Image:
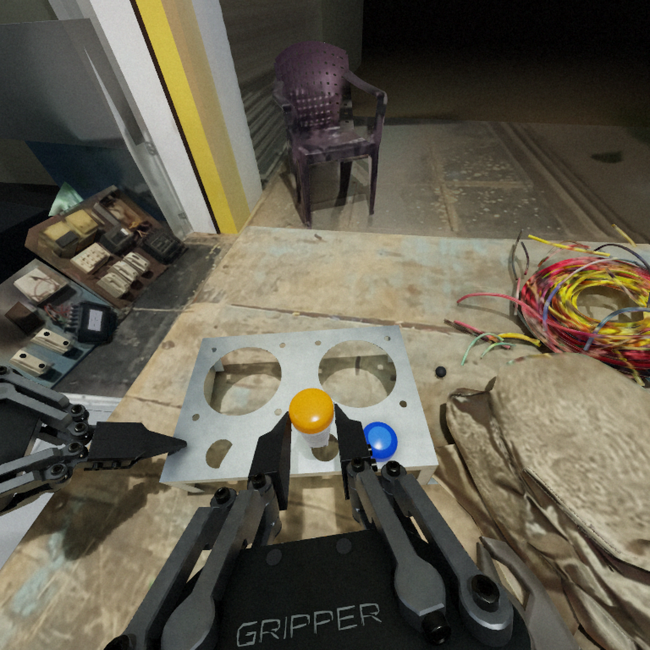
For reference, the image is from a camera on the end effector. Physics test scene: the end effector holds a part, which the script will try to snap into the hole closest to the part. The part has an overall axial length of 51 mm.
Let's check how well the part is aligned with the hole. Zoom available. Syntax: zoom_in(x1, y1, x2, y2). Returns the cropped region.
zoom_in(260, 400, 360, 500)
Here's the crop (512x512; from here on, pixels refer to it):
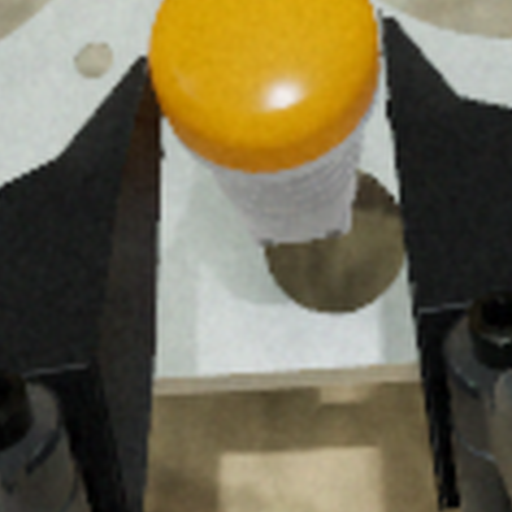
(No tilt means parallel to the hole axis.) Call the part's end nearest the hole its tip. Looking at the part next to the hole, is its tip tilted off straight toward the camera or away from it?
Its tip is tilted off toward the camera.
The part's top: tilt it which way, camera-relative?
Toward the camera.
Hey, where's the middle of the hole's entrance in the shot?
(335, 237)
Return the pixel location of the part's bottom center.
(299, 204)
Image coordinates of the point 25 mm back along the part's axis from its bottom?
(281, 122)
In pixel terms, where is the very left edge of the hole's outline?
(264, 252)
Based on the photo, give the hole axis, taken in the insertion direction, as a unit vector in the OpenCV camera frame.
[0.05, 0.65, 0.76]
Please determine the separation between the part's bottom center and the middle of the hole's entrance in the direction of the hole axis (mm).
18.3
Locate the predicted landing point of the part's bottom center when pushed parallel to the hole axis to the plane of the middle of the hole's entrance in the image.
(307, 246)
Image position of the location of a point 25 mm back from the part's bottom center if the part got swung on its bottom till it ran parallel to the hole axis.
(286, 138)
